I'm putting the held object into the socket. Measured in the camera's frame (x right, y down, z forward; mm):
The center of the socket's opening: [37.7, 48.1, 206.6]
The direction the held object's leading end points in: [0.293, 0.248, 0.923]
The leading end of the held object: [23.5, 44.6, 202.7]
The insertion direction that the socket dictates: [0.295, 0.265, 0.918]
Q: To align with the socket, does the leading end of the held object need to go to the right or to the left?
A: right

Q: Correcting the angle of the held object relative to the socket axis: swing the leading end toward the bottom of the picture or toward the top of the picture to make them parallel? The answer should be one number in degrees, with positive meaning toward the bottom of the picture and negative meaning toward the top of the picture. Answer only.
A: +1.0

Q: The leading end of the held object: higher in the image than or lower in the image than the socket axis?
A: higher
